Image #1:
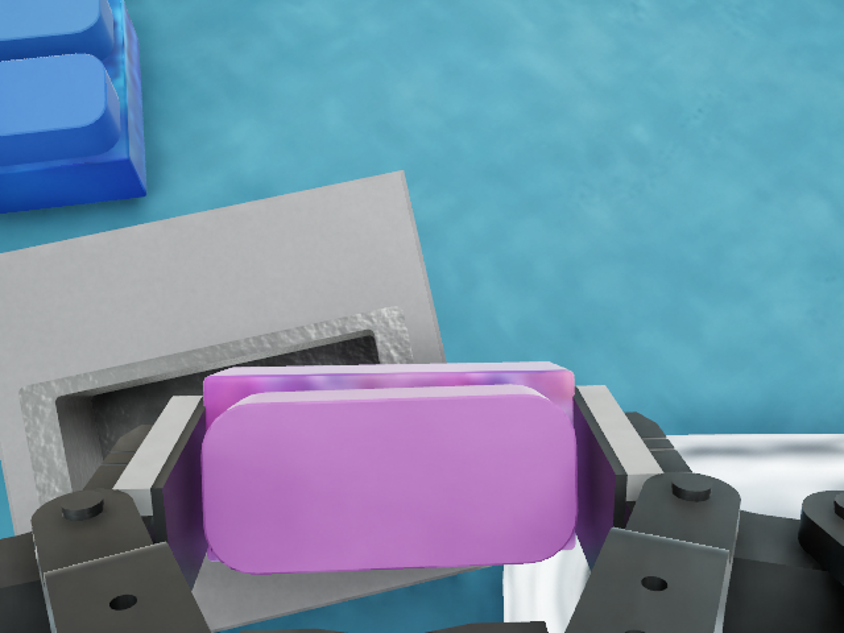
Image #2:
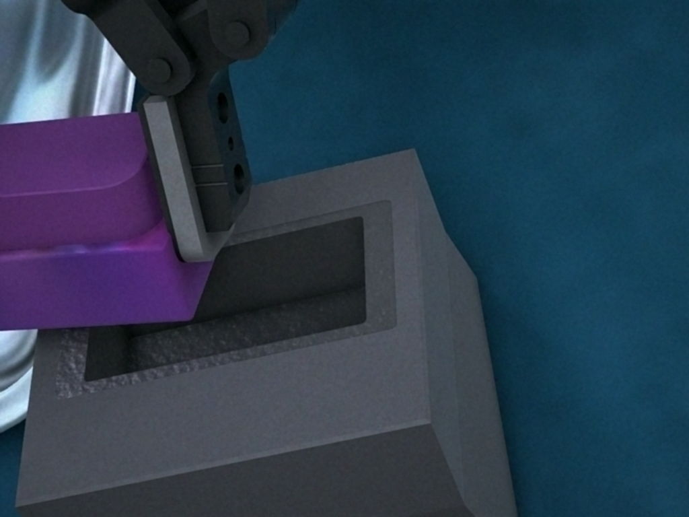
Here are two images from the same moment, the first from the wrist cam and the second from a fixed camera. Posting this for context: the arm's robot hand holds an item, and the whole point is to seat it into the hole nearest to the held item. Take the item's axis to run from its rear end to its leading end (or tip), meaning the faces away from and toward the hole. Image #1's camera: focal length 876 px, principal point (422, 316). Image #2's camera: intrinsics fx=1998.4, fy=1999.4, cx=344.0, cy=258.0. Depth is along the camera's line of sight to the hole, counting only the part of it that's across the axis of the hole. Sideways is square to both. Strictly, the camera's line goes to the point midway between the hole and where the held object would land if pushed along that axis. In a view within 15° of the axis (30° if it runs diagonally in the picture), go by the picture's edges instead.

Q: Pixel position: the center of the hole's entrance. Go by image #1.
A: (232, 443)
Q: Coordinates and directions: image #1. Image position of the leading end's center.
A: (392, 445)
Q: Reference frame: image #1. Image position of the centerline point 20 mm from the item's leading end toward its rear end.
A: (394, 464)
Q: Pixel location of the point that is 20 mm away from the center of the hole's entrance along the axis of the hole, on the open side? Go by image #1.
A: (212, 450)
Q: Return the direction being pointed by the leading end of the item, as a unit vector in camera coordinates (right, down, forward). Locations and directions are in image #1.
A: [-0.05, -0.02, 1.00]
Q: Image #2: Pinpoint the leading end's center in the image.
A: (83, 282)
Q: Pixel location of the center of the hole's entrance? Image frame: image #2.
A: (225, 298)
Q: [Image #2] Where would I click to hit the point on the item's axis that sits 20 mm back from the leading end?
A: (51, 213)
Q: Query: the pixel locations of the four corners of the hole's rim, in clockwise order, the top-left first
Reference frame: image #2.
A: (94, 275), (363, 215), (366, 322), (83, 383)
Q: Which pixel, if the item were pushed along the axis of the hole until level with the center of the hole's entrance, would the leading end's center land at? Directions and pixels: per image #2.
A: (96, 304)
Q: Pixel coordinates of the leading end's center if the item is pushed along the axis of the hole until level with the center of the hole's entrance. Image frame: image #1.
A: (392, 442)
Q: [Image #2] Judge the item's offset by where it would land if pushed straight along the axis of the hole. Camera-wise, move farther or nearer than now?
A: Nearer
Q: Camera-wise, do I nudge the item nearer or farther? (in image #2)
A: nearer
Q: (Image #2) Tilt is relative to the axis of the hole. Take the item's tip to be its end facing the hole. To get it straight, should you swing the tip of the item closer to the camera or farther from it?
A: farther
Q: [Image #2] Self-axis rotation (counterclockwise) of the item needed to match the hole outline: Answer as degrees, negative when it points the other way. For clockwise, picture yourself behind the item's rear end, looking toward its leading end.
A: 11
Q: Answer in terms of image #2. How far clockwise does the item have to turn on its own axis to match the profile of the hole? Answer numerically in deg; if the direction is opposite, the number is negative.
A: -11
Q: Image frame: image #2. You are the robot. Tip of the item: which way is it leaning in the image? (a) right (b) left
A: b
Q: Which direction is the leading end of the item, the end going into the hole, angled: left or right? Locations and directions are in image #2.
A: left
